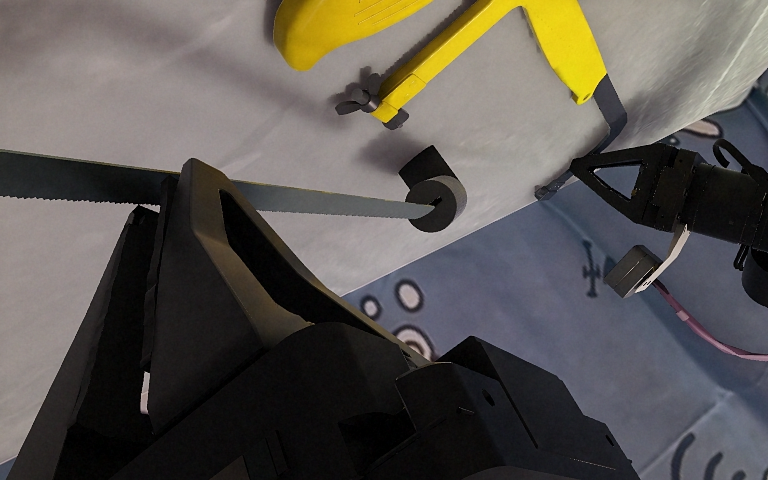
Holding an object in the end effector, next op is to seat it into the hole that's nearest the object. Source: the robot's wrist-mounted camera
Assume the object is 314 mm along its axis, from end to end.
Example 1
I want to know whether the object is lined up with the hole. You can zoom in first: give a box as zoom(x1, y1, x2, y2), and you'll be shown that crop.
zoom(380, 130, 480, 230)
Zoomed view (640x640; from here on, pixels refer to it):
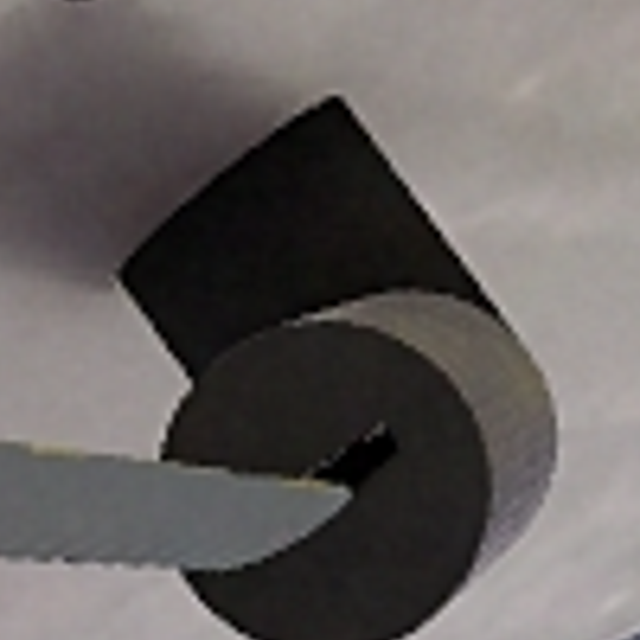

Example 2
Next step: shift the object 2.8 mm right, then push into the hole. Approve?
No. That move goes the wrong way. Swing the object's back end 8 degrees right and 7 degrees down in the image, pivoting on its leading end. Shift the object 2.8 mm left. Then push it straight in.
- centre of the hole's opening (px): [322, 490]
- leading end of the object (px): [303, 531]
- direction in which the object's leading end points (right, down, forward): [0.35, -0.01, 0.94]

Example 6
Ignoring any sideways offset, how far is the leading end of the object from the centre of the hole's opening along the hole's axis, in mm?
Hard to tell from nearly end-on: probably 0 to 40 mm. A side view would settle it.
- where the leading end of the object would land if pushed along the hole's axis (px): [356, 498]
